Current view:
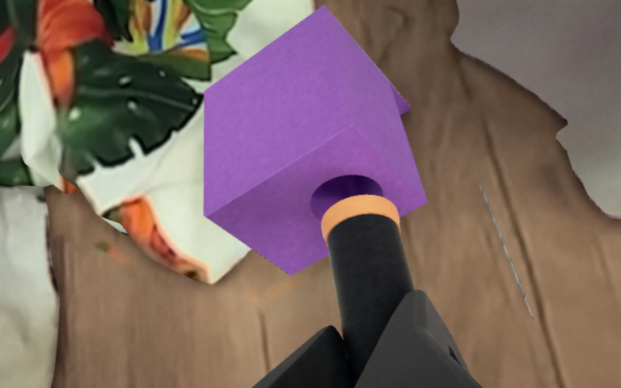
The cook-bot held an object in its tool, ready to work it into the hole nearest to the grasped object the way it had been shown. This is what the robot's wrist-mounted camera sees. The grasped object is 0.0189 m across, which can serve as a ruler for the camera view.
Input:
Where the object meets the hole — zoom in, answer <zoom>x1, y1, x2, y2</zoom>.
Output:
<zoom>180, 58, 510, 388</zoom>
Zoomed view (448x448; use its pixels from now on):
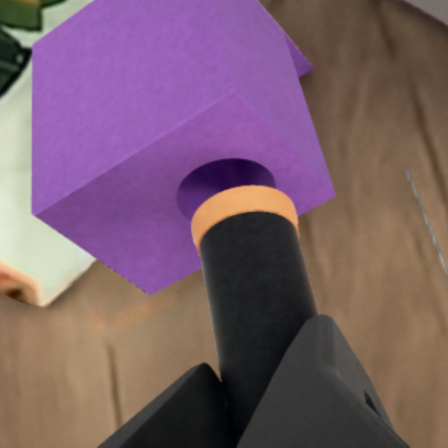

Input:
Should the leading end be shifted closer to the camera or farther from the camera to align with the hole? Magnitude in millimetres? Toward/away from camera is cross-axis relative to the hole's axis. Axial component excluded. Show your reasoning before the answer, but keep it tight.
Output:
Leading end at [242, 218], hole at [226, 194]
Gap along the axis ≈ 11.7 mm
Pushed straight in, it lands at [232, 172]
Its miss has a component of 19.6 px closer to the camera
Scale that way ≈ 3.5 px/mm
Offset = 19.6 / 3.5 = 5.6 mm
Final answer: 5.6 mm farther

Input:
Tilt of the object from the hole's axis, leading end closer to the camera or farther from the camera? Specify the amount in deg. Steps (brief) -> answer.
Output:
Leading end at [242, 218]
30 mm back along its center line: [274, 364]
If it were straight, that would be at [274, 363]
The difference has a component of 1.4 px farther from the camera
At about 3.27 px/mm, that's 1.4 / 3.27 = 0.4 mm
Its rear end leans asin(0.4 / 30) = 1° that way, so its leading end points closer to the camera
Final answer: 1 degree closer

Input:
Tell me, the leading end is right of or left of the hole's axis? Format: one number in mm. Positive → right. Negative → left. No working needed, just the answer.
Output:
2.1
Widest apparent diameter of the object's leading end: 105 px
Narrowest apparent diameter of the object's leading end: 66 px
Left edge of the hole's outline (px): [176, 204]
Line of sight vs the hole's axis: 48 degrees
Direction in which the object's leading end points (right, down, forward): [-0.12, -0.73, 0.67]
